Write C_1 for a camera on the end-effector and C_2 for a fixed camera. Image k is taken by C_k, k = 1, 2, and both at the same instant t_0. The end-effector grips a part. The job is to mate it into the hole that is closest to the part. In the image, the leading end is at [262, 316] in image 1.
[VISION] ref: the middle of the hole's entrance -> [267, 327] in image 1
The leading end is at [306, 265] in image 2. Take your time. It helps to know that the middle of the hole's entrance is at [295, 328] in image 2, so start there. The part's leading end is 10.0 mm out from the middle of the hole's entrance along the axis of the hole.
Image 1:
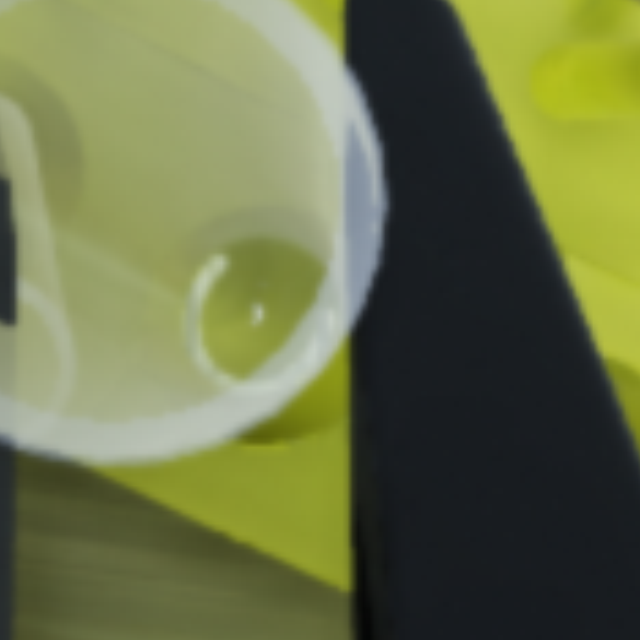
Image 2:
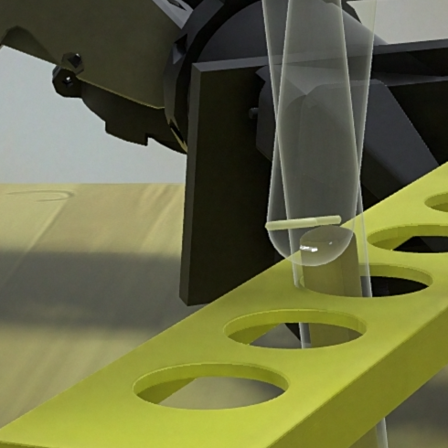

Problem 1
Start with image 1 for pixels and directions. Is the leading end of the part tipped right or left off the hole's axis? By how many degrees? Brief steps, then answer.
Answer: Leading end at [262, 316]
50 mm back along its center line: [239, 298]
If it were straight, that would be at [349, 384]
The difference has a component of 108.0 px left
At about 15.3 px/mm, that's 108.0 / 15.3 = 7.1 mm
Its back end leans asin(7.1 / 50) = 8° that way, so its leading end points right
Final answer: Right, 8°
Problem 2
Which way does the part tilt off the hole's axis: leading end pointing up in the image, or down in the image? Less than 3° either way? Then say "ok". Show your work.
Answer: Leading end at [262, 316]
50 mm back along its center line: [239, 298]
If it were straight, that would be at [349, 384]
The difference has a component of 87.1 px up in the image
At about 14.93 px/mm, that's 87.1 / 14.93 = 5.8 mm
Its back end leans asin(5.8 / 50) = 7° that way, so its leading end points down in the image
Final answer: Down
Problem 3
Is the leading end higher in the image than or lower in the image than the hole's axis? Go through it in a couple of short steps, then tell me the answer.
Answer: Leading end at [262, 316], hole at [267, 327]
Gap along the axis ≈ 10.0 mm
Pushed straight in, it lands at [249, 306]
Its miss has a component of 21.4 px up in the image
Scale that way ≈ 10.57 px/mm
Offset = 21.4 / 10.57 = 2.0 mm
Final answer: Higher
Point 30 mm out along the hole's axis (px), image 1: [312, 363]
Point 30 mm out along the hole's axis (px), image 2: [294, 145]
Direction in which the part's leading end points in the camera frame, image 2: [-0.09, 0.99, 0.10]
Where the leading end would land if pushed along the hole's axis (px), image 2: [306, 325]
